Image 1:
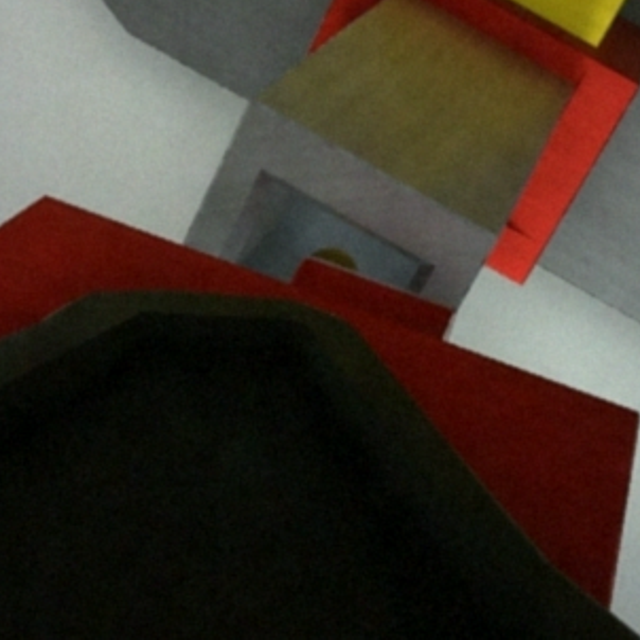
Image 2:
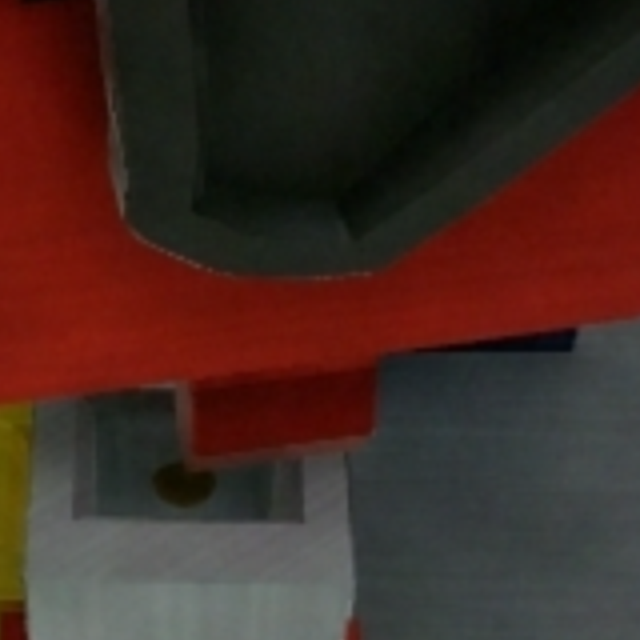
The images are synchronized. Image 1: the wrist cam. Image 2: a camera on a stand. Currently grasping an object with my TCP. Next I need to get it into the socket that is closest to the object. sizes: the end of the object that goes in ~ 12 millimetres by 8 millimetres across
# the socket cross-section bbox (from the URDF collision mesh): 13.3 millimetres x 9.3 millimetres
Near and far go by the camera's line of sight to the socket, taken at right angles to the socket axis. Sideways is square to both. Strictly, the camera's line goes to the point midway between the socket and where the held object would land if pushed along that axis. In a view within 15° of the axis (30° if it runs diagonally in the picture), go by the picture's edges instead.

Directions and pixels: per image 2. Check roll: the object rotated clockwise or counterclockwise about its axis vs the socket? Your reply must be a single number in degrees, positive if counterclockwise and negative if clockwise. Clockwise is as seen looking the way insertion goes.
11
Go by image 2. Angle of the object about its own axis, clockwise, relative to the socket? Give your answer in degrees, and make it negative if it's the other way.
-11
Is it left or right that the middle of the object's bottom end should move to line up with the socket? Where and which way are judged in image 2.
Left
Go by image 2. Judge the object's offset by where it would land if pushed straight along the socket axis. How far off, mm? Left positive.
-5.4 mm
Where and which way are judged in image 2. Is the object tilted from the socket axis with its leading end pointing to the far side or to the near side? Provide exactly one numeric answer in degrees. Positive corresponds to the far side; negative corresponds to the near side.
-1
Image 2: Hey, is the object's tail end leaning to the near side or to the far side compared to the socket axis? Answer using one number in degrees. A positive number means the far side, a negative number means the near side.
1
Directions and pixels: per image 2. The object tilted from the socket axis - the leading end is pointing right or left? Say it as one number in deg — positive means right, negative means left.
0
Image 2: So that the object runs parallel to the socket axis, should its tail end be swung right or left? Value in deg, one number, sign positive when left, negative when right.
0
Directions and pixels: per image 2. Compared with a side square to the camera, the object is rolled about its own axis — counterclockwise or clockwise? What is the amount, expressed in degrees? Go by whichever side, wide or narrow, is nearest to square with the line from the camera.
17° counterclockwise
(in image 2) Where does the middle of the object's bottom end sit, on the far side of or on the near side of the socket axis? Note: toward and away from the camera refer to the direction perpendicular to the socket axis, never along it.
Far side
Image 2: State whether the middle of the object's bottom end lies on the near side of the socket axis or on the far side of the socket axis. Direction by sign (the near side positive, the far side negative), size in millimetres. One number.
-1.2
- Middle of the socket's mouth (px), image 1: [318, 275]
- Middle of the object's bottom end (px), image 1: [380, 304]
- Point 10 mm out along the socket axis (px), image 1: [273, 330]
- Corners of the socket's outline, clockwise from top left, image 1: [265, 177], [426, 268], [369, 369], [214, 281]
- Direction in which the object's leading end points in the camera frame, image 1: [0.17, -0.30, 0.94]
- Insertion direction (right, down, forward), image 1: [0.18, -0.30, 0.94]
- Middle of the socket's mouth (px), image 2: [187, 453]
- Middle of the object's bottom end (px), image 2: [267, 439]
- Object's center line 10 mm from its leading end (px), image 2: [278, 343]
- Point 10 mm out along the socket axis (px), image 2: [190, 360]
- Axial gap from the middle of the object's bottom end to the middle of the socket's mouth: 0.6 mm
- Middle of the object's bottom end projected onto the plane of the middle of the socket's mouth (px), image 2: [267, 444]
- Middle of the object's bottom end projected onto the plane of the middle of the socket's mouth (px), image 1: [382, 300]
